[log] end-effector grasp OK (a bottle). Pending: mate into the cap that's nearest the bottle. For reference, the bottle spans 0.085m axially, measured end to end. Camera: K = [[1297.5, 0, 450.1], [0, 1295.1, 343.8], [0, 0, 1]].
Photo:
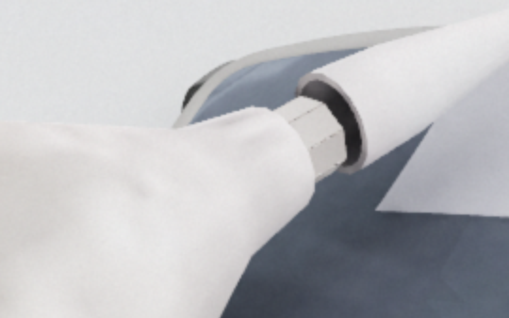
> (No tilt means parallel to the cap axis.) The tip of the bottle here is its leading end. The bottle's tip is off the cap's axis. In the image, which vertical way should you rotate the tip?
Down

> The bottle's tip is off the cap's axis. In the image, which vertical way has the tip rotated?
Up

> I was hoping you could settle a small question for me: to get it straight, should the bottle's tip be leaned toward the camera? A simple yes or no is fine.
Yes

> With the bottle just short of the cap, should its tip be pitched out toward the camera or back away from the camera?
Out toward the camera

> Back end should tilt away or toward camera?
away

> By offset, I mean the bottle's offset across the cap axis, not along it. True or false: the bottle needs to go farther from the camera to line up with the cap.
False

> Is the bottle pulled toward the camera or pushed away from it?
pushed

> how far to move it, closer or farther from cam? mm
closer, 2.2 mm
